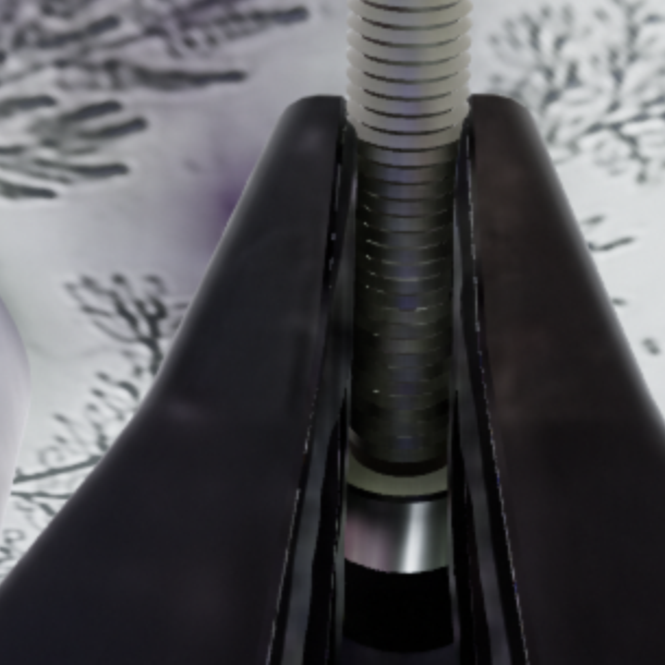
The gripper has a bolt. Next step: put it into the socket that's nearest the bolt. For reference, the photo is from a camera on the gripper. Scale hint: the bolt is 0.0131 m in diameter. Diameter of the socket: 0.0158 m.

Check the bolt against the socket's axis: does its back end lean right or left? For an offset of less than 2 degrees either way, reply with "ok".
ok
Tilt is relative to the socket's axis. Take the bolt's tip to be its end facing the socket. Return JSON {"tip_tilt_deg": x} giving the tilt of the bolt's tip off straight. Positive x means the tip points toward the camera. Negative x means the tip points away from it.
{"tip_tilt_deg": 19}
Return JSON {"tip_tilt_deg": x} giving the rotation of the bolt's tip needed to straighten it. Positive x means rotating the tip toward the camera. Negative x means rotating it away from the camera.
{"tip_tilt_deg": -19}
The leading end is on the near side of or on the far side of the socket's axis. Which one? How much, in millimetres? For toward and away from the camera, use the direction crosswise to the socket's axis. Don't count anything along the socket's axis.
0 mm
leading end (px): [402, 524]
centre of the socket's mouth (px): [404, 568]
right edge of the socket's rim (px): [504, 568]
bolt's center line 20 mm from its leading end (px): [404, 314]
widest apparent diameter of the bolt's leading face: 174 px
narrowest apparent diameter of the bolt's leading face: 105 px
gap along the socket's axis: 7 mm
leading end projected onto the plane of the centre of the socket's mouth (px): [402, 565]
